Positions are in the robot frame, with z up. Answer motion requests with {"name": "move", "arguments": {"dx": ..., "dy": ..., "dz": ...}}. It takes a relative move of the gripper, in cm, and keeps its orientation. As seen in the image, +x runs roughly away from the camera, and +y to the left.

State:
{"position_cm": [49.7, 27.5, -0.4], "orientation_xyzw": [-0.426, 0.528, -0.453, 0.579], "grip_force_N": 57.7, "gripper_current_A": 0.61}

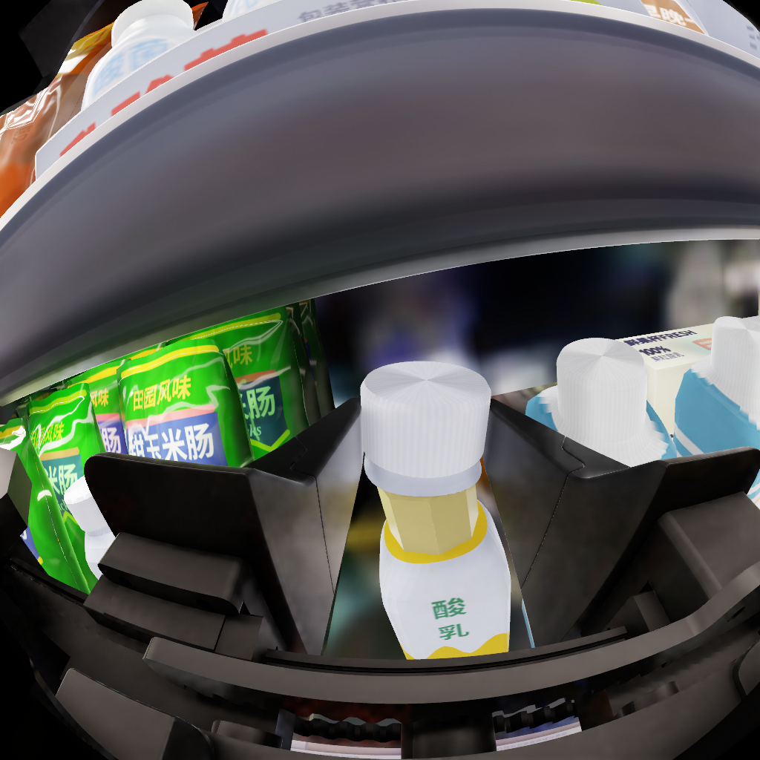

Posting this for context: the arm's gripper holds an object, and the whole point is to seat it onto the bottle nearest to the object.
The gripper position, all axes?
[49.7, 27.5, -0.4]
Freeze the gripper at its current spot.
{"name": "move", "arguments": {"dx": 0.0, "dy": 0.0, "dz": 0.0}}
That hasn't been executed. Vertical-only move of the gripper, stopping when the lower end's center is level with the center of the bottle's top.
{"name": "move", "arguments": {"dx": 0.0, "dy": 0.0, "dz": -0.4}}
